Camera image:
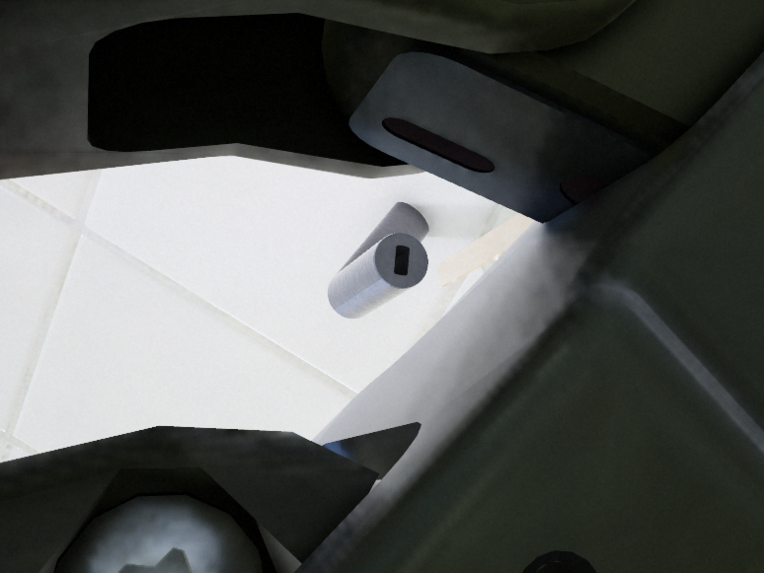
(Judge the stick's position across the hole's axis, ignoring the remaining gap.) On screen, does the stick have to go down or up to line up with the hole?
Up
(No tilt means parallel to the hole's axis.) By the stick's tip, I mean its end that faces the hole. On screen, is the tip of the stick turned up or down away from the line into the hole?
up
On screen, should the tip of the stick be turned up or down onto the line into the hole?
down
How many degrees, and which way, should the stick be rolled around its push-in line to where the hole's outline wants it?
13° clockwise.
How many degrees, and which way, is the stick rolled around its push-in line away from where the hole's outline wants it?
13° counterclockwise.
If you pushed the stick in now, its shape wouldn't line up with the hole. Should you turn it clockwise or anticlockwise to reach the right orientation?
Turn it clockwise.
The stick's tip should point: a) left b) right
a
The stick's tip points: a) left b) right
b
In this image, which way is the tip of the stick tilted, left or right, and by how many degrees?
Right, 3 degrees
